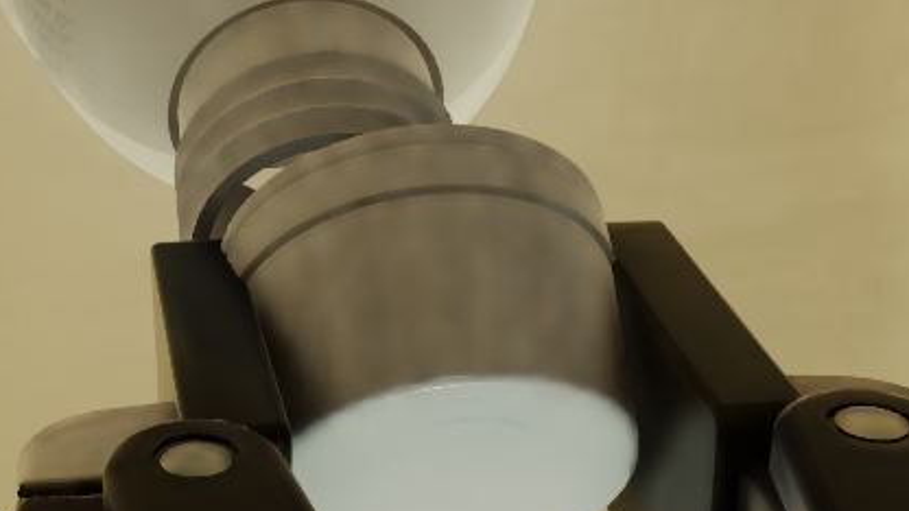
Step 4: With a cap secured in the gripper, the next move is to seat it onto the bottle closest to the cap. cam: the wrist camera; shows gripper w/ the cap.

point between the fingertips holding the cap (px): (401, 334)
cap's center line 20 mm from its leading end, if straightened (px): (447, 410)

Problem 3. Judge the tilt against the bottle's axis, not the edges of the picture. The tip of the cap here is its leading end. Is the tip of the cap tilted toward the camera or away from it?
toward
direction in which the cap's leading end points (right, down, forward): [-0.05, -0.77, 0.63]

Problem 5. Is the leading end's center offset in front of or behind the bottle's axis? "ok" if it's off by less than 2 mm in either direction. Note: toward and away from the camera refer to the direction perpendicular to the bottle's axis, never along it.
in front

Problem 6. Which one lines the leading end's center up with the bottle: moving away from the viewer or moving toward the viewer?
away
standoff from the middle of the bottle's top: 5.1 mm
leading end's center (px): (408, 246)
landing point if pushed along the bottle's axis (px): (400, 209)
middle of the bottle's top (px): (330, 246)
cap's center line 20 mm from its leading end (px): (446, 447)
